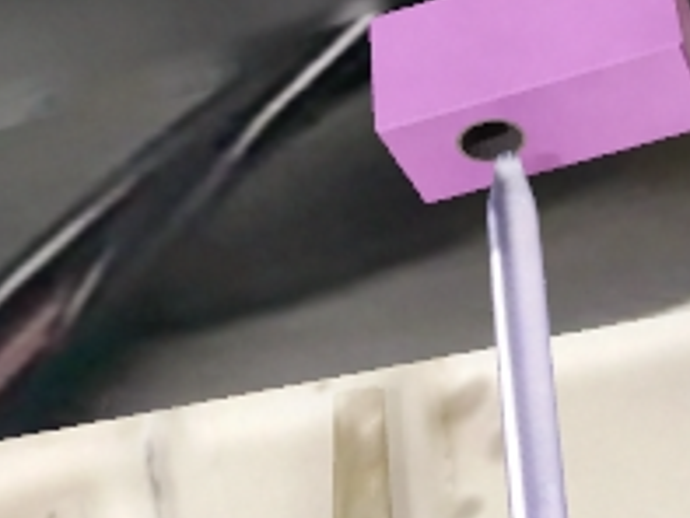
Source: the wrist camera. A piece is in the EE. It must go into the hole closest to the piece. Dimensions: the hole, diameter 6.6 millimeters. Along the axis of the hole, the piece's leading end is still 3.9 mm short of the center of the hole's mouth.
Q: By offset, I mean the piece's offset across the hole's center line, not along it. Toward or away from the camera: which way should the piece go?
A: Away from the camera
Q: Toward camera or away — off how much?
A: 2 mm toward the camera.
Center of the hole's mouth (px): (491, 141)
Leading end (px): (507, 157)
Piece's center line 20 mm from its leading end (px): (522, 321)
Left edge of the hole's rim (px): (460, 144)
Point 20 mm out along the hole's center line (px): (506, 298)
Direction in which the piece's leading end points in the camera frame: [-0.07, -0.83, 0.55]
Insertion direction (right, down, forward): [-0.08, -0.82, 0.56]
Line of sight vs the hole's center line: 52°
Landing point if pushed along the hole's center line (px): (504, 128)
